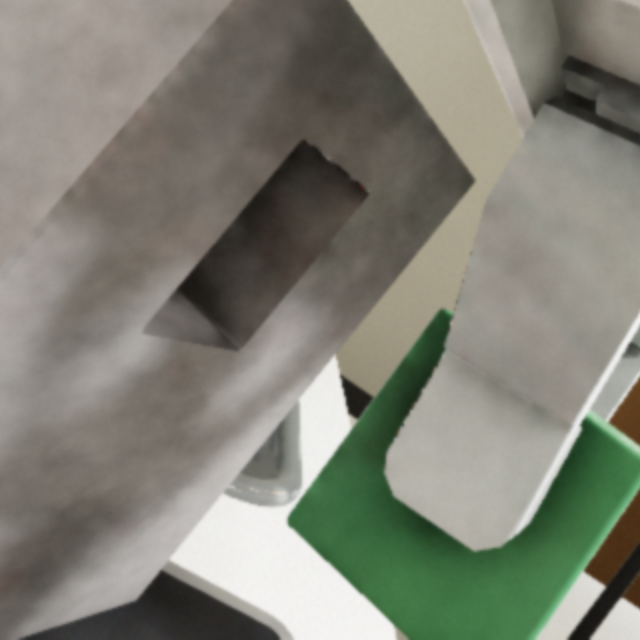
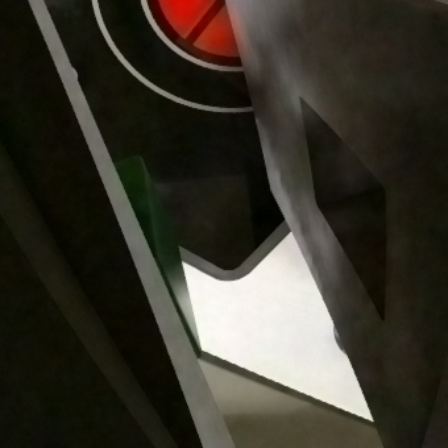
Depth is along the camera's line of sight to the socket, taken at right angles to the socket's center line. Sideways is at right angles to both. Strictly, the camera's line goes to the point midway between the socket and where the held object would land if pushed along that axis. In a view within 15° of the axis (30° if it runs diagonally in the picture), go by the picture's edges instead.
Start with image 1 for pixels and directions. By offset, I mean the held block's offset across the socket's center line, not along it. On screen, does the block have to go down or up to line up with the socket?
Up
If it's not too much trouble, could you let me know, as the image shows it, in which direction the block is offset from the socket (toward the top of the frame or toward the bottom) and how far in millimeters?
Toward the bottom of the frame, 5 mm
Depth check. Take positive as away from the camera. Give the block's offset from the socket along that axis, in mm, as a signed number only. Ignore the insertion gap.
+6
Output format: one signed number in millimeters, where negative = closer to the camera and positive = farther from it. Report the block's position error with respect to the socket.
6
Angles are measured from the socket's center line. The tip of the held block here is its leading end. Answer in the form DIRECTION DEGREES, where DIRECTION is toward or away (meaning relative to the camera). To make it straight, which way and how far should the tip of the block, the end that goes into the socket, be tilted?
away 1.7
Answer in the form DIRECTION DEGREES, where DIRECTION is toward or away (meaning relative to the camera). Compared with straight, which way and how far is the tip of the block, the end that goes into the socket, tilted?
toward 1.7
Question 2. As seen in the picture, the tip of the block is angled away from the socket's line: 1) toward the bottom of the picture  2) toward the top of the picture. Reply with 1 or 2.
1
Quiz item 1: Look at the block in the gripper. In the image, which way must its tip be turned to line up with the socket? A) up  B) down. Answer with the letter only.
A
